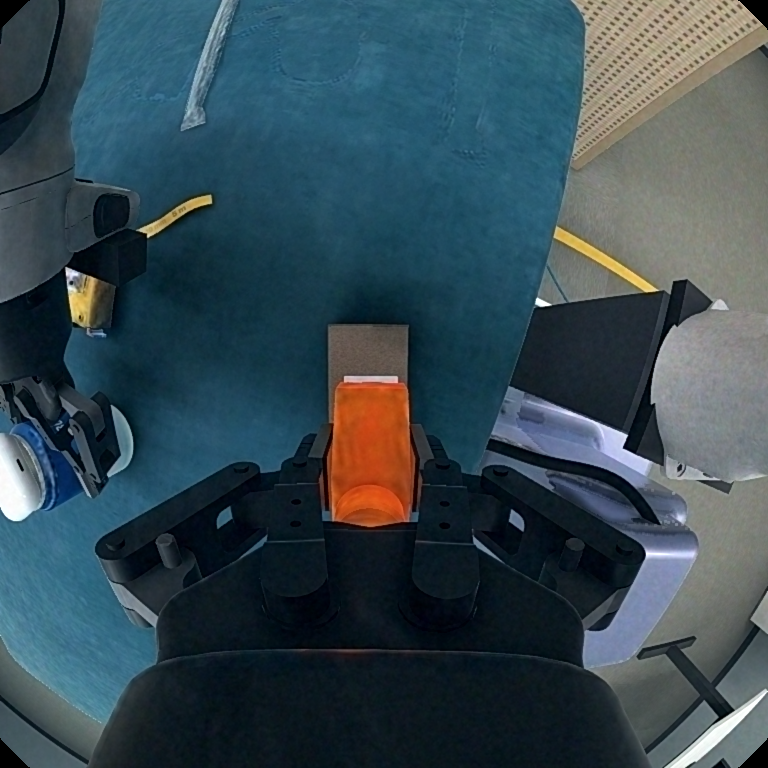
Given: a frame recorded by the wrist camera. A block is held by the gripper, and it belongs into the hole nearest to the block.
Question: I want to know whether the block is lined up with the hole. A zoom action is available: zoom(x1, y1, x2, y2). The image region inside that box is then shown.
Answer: zoom(300, 320, 540, 560)
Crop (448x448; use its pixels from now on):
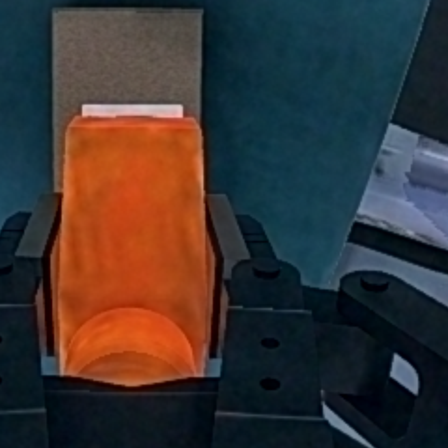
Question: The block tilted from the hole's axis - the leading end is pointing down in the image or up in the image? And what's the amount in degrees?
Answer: 0 deg
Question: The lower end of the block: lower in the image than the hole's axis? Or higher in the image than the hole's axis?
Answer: Higher
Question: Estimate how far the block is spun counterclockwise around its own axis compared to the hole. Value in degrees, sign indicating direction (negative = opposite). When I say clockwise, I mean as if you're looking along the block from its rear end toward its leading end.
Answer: 0
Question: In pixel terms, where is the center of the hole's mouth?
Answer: [132, 204]
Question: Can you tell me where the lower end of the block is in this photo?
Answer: [133, 236]
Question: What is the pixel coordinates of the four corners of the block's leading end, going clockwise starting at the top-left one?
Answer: [74, 115], [194, 117], [187, 344], [77, 343]
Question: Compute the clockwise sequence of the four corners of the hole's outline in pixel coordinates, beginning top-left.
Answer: [87, 115], [177, 115], [174, 288], [89, 288]
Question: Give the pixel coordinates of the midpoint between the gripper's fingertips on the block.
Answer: [133, 243]
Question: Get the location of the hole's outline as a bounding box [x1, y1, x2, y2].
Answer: [87, 115, 177, 288]
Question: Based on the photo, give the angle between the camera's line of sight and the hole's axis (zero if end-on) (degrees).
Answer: 15 deg
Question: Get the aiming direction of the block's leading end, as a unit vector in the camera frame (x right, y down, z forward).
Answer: [-0.03, -0.12, 0.99]
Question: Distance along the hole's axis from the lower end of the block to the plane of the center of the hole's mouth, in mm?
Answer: Unclear when looking along the axis: about 40 to 65 mm. A side view would help.
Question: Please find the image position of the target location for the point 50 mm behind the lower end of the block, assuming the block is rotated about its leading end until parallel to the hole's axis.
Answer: [133, 317]
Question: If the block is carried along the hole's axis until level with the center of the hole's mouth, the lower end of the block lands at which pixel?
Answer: [133, 182]
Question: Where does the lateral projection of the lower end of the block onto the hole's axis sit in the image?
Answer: [131, 265]
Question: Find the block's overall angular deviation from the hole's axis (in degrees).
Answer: 0 deg
